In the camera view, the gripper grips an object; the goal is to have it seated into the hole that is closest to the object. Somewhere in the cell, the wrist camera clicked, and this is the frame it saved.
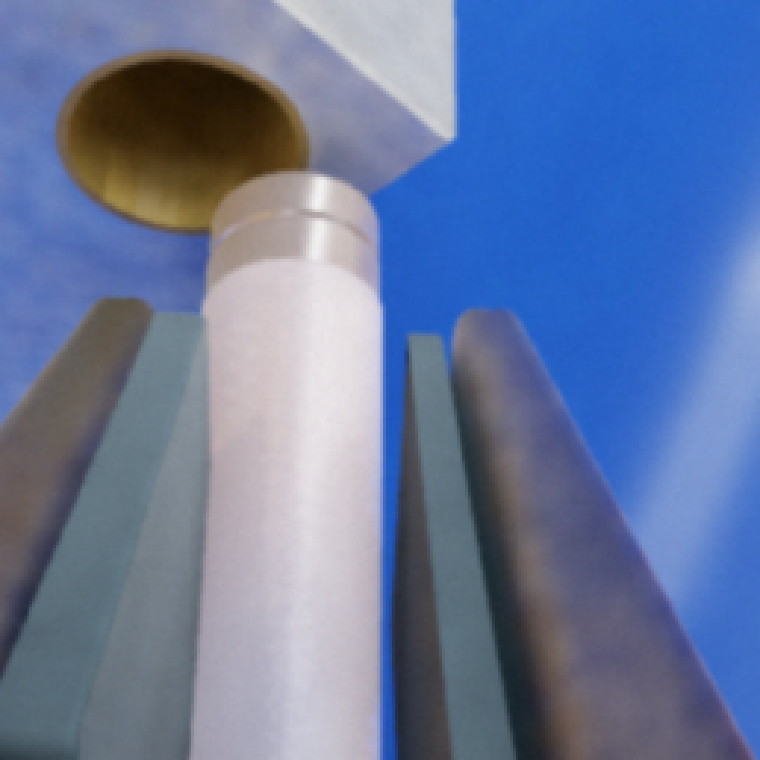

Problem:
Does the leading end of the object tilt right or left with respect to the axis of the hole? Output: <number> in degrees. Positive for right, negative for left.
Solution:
0.4

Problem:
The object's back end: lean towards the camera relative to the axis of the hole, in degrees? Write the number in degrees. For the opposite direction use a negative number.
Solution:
-1.7

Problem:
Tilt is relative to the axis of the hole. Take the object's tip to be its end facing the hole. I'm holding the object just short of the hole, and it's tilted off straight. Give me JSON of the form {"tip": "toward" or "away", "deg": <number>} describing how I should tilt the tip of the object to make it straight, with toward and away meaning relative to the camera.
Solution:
{"tip": "away", "deg": 1.7}

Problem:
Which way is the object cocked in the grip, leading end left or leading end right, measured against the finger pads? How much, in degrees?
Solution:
0.8° right

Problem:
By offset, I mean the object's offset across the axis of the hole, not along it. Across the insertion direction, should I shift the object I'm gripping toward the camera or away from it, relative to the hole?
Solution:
I should shift it toward the camera.

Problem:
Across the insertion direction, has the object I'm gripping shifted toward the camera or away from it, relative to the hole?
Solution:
It has shifted away from the camera.

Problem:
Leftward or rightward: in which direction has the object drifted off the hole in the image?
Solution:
Rightward
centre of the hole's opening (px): (183, 150)
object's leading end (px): (296, 213)
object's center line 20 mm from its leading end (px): (280, 457)
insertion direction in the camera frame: [0.03, -0.91, 0.41]
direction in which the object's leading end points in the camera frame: [0.04, -0.92, 0.39]
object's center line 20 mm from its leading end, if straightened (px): (283, 452)
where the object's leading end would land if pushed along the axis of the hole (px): (297, 184)
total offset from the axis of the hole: 9 mm
